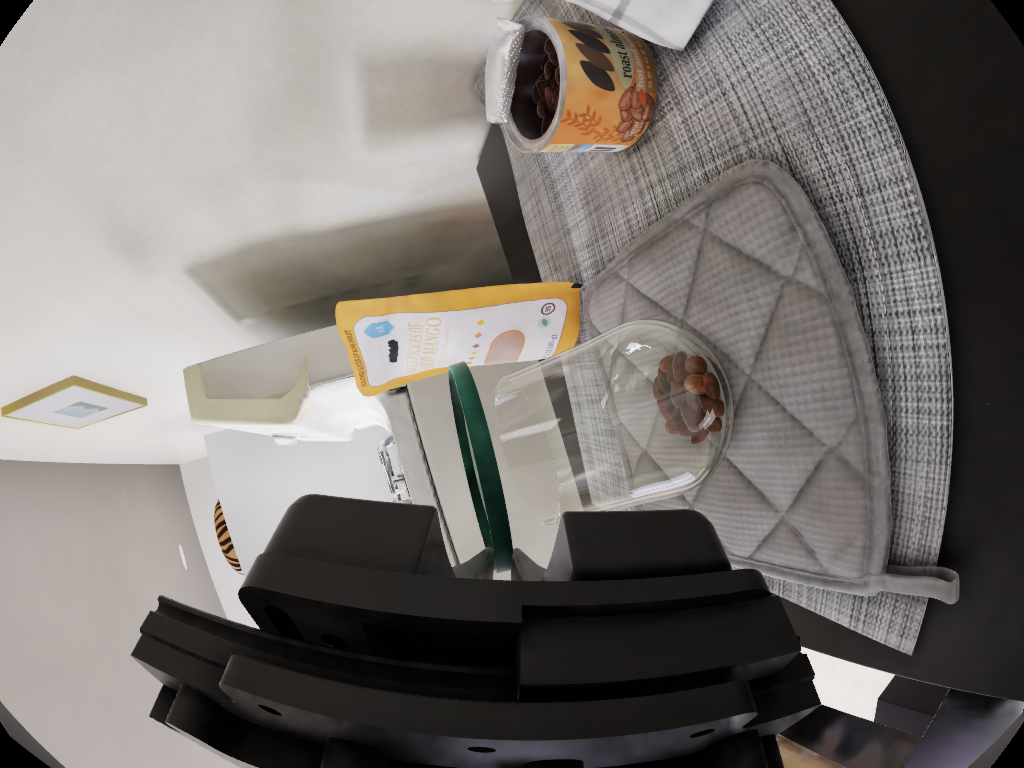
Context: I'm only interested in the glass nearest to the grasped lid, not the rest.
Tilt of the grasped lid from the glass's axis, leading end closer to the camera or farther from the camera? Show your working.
If it were straight, the grasped lid would be seen about 79° from end-on
It's seen about 85° from end-on
Its tail end leans 85 - 79 = 6° farther from the camera, so its leading end points closer to the camera
Final answer: Closer
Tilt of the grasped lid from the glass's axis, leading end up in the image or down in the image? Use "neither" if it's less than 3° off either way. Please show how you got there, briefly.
Leading end at [484, 466]
10 mm back along its center line: [461, 471]
If it were straight, that would be at [462, 473]
The difference has a component of 2.0 px up in the image
At about 2.39 px/mm, that's 2.0 / 2.39 = 0.8 mm
Its tail end leans asin(0.8 / 10) = 5° that way, so its leading end points down in the image
Final answer: Down
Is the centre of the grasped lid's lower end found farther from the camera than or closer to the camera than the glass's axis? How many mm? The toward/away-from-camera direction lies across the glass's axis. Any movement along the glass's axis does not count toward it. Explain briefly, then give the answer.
Leading end at [484, 466], glass at [522, 453]
Gap along the axis ≈ 18.6 mm
Pushed straight on, it lands at [524, 453]
Its miss has a component of 2.5 px closer to the camera
Scale that way ≈ 0.65 px/mm
Offset = 2.5 / 0.65 = 3.8 mm
Final answer: 3.8 mm closer
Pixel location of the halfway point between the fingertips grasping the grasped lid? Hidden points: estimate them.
[501, 556]
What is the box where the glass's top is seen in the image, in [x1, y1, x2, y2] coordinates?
[493, 376, 559, 528]
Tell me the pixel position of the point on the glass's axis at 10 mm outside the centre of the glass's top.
[501, 459]
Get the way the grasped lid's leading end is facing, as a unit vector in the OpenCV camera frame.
[0.96, -0.19, 0.19]
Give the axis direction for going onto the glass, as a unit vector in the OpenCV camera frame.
[0.92, -0.25, 0.30]
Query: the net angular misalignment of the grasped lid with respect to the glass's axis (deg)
8
